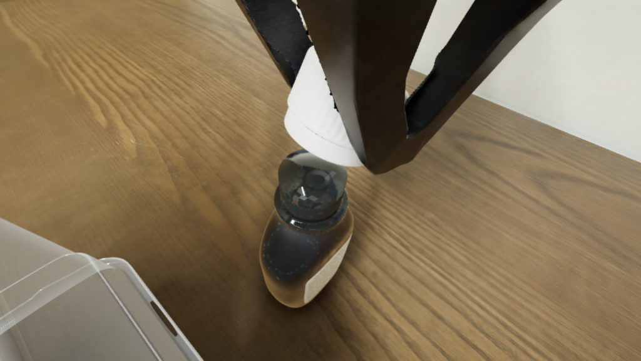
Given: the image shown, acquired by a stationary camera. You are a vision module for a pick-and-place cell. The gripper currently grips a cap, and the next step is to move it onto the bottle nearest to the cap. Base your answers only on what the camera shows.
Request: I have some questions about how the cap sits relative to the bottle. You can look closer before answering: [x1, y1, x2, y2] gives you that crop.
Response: [230, 50, 400, 220]
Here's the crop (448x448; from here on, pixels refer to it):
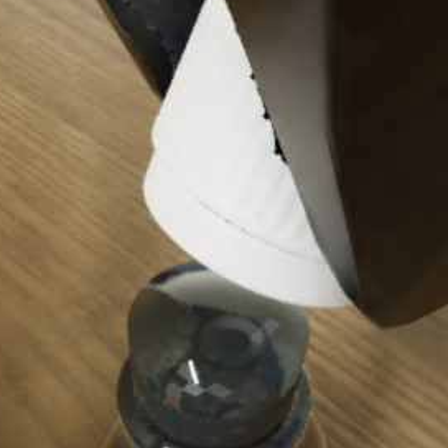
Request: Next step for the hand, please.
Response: Tilt the cap's top 18° left and 14° to the near side, pivoting on its bottom. Shift the cap 4.0 mm left and 2.9 mm to the near side. Then push it straight on.
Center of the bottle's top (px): [219, 322]
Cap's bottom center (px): [260, 229]
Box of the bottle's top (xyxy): [127, 258, 309, 399]
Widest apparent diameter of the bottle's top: 182 px
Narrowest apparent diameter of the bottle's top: 139 px
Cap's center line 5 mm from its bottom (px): [279, 192]
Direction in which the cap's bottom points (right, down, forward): [-0.39, 0.73, 0.57]
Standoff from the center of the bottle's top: 14.0 mm
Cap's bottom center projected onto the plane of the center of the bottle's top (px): [251, 309]
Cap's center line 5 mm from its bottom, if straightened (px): [265, 195]
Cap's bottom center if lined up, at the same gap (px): [224, 242]
